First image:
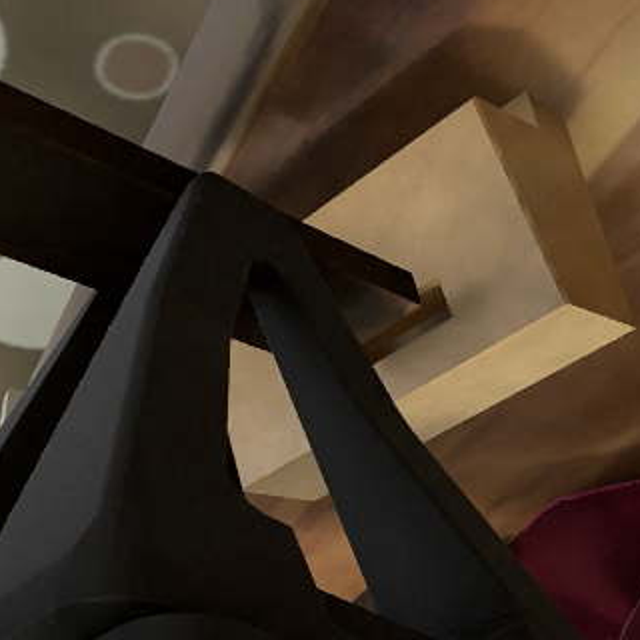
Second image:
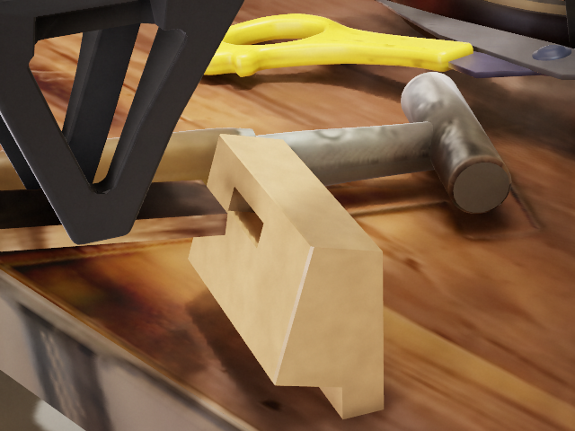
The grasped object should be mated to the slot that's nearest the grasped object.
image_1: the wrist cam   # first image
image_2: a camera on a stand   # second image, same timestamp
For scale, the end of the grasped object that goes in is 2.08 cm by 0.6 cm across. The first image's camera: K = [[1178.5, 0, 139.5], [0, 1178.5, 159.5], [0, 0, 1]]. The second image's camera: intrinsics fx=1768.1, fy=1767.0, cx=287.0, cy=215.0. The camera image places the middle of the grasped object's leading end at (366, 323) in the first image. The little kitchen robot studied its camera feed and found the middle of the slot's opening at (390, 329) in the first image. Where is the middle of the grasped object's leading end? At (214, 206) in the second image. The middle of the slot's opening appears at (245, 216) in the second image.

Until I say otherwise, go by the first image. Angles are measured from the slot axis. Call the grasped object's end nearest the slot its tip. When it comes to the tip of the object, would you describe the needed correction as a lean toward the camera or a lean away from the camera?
Away
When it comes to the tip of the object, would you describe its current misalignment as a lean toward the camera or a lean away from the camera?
Toward
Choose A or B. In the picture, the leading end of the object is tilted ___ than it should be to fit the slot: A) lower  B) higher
A
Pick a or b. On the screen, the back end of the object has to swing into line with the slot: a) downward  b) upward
a
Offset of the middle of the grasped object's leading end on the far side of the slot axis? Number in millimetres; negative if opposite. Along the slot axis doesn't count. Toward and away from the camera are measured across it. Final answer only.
-2.1
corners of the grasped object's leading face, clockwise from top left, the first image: (315, 339), (412, 273), (422, 306), (322, 371)
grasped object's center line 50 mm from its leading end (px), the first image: (107, 215)
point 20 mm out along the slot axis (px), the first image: (307, 306)
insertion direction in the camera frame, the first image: [0.75, 0.26, 0.61]
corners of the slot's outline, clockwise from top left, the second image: (234, 186), (263, 223), (257, 248), (228, 210)
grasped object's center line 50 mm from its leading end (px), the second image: (24, 218)
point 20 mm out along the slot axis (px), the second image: (173, 211)
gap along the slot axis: 8.6 mm
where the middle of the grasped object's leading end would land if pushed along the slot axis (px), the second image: (244, 209)
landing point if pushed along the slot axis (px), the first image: (401, 333)
